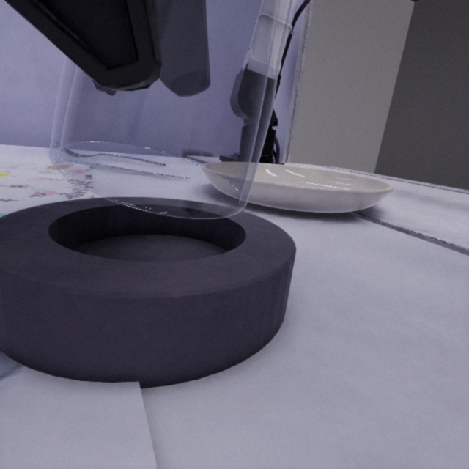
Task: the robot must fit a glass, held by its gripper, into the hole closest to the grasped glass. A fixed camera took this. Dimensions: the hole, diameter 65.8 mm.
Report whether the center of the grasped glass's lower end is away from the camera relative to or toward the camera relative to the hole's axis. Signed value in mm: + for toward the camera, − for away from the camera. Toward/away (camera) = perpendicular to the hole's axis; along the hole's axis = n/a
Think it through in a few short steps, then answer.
Lower end at (157, 174), hole at (155, 225)
Gap along the axis ≈ 18.2 mm
Pushed straight in, it lands at (156, 226)
Its miss has a component of 1.4 px toward the camera
Scale that way ≈ 0.81 px/mm
Offset = 1.4 / 0.81 = 1.7 mm
=> +1.7
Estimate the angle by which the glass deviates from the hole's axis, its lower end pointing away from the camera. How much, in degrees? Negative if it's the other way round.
+11
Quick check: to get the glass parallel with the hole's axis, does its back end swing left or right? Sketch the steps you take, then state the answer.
Lower end at (157, 174)
30 mm back along its center line: (179, 80)
If it were straight, that would be at (160, 76)
The difference has a component of 18.6 px right
At about 3.43 px/mm, that's 18.6 / 3.43 = 5.4 mm
Its back end leans asin(5.4 / 30) = 10° that way, so its lower end points left
=> left
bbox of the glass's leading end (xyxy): [48, 141, 245, 220]
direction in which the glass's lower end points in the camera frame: [-0.32, 0.85, 0.41]
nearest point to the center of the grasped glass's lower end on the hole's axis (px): (156, 174)
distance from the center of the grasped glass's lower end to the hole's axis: 1.8 mm
